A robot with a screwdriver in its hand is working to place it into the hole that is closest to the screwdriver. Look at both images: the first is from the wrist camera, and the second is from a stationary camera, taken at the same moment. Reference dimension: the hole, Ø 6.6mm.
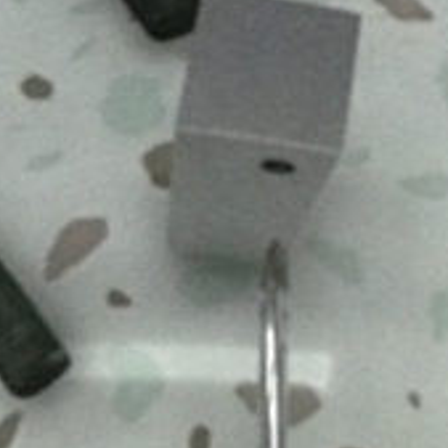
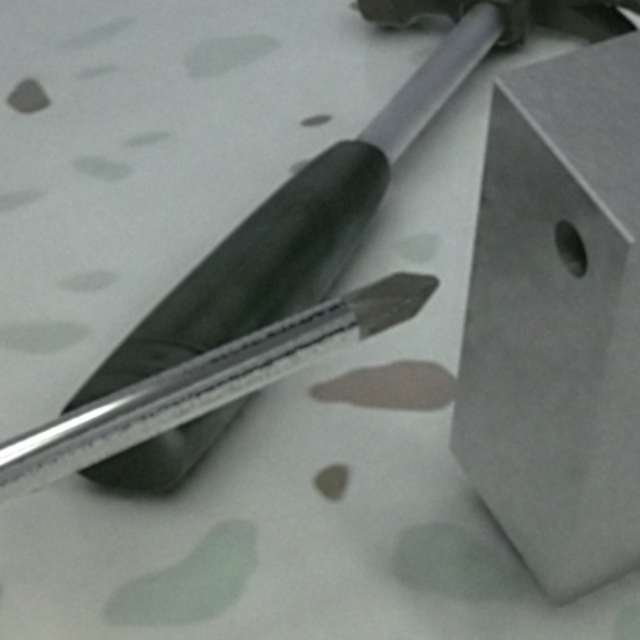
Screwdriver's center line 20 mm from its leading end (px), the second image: (256, 360)
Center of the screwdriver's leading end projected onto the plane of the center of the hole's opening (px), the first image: (287, 158)

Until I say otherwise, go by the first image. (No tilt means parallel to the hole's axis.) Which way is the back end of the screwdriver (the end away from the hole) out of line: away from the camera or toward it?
Toward it

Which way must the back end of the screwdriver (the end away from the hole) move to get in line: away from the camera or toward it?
Away from the camera

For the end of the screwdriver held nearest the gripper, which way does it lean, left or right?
right

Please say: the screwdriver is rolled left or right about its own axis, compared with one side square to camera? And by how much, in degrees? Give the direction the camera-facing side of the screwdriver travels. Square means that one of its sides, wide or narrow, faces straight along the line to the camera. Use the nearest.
Unclear from this view: probably between 24° left and 18° right. A closer look or another angle would help.
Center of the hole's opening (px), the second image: (570, 248)

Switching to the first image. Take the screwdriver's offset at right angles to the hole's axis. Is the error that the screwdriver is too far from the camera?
No

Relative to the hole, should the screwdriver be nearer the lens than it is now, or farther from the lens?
Farther
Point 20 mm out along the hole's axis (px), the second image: (400, 313)
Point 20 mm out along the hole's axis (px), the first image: (263, 261)
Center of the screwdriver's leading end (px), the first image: (275, 239)
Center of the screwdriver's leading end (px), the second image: (436, 280)
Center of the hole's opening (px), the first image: (278, 166)
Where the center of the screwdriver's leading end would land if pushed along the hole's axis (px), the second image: (580, 227)

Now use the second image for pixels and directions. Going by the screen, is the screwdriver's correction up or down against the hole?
The correction is down on the screen.

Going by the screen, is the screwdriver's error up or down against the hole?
The error is up on the screen.
